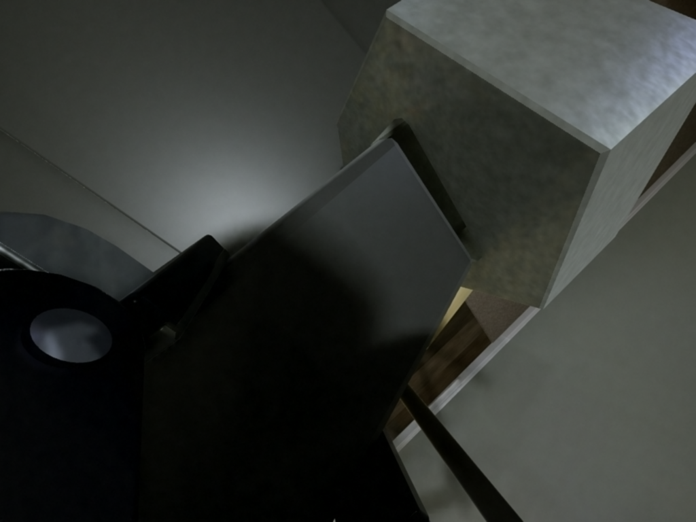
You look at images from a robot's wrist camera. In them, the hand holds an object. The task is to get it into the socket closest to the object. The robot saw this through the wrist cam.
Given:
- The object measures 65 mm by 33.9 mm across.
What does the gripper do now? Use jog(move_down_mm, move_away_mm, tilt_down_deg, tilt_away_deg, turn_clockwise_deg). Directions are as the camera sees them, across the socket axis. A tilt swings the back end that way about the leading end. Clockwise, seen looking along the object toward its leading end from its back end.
jog(-0.8, -2.3, -8, 18, 0)
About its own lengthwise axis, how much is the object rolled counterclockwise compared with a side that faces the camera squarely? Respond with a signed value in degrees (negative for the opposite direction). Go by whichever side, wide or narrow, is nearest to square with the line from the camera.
-21
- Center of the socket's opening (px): [421, 201]
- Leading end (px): [409, 213]
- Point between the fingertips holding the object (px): [285, 340]
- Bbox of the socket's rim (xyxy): [366, 111, 487, 263]
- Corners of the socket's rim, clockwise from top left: [401, 111], [487, 263], [433, 256], [366, 149]
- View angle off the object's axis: 45 deg
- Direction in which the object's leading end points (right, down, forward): [0.60, -0.66, 0.45]
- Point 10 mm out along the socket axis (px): [405, 214]
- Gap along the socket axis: 6.7 mm
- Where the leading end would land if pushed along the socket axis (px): [420, 204]
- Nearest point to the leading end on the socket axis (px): [410, 210]
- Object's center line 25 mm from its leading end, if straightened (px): [368, 246]
